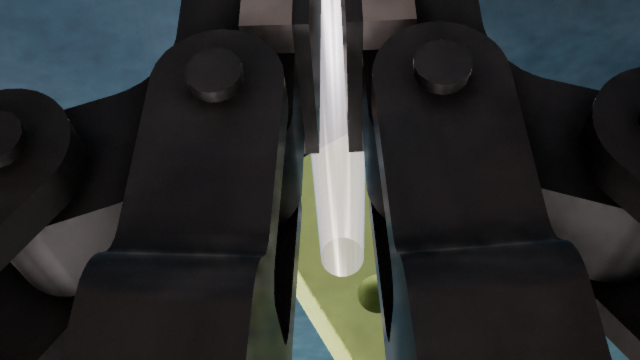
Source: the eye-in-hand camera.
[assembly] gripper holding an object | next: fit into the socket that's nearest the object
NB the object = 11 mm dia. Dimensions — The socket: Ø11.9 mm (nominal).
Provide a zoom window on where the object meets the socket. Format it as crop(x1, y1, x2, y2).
crop(240, 160, 440, 360)
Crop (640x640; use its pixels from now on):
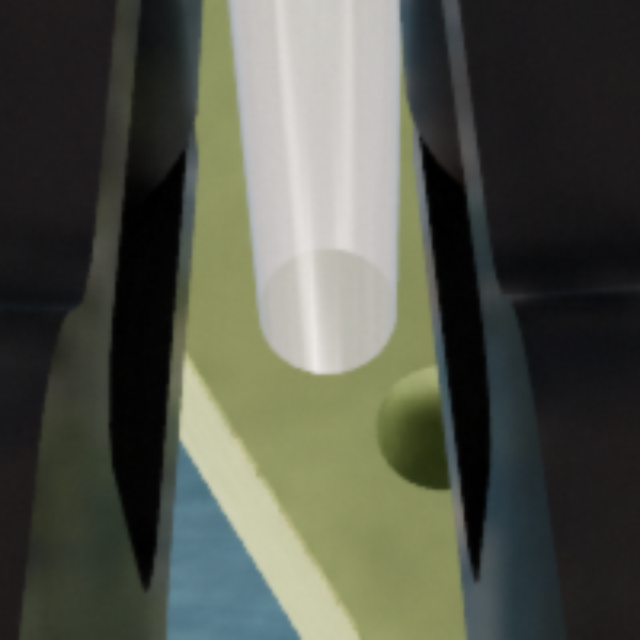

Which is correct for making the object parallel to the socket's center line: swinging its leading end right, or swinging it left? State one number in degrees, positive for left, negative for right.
-3

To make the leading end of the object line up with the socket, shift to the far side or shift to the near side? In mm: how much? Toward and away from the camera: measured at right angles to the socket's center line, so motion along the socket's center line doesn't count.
0 mm

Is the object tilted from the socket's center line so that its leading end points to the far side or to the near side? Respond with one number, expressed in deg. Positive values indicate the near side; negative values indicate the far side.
-1
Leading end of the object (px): [327, 310]
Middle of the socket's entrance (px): [442, 427]
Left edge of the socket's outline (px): [376, 435]
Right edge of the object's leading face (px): [396, 303]
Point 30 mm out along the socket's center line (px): [429, 276]
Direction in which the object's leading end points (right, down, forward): [0.04, 0.52, 0.85]
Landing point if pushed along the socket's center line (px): [349, 440]
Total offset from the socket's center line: 8 mm
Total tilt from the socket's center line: 3°
